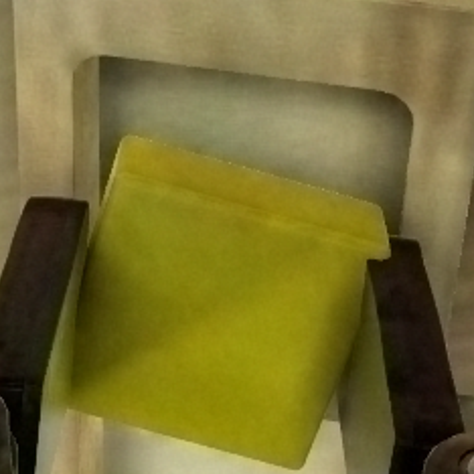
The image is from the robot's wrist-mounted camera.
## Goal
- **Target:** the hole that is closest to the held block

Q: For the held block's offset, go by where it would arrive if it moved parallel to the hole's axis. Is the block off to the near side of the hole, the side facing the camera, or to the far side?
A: far
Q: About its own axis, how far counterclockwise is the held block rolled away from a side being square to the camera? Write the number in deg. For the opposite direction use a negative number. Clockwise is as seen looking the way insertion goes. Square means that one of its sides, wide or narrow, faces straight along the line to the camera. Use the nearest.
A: -16
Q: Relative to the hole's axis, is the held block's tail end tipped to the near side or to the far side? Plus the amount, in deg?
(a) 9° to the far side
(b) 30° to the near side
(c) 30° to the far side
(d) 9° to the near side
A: d
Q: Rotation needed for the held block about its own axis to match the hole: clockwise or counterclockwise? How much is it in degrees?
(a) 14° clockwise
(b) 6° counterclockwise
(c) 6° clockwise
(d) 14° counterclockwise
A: d
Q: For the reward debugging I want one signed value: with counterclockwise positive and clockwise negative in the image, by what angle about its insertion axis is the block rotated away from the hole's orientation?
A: -14°
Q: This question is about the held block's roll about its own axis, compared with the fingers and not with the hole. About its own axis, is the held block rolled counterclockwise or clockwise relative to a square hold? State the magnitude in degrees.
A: clockwise, 11°
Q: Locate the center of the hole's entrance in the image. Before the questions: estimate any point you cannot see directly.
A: [232, 213]
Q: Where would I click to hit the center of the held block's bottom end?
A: [214, 279]
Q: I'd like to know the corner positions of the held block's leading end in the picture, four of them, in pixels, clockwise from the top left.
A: [123, 129], [384, 203], [297, 418], [55, 351]
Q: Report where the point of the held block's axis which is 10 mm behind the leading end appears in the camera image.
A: [213, 326]
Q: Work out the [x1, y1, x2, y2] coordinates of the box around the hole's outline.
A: [71, 52, 418, 362]
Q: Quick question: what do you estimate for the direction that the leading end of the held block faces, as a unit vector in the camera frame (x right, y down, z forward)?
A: [0.06, -0.38, 0.92]
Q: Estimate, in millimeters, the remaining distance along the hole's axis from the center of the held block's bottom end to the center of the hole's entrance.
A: 5.1 mm
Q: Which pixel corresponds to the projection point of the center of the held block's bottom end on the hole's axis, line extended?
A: [225, 238]
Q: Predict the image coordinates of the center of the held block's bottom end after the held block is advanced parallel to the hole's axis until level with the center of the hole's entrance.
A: [221, 253]
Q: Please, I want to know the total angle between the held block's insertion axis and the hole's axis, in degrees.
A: 12°
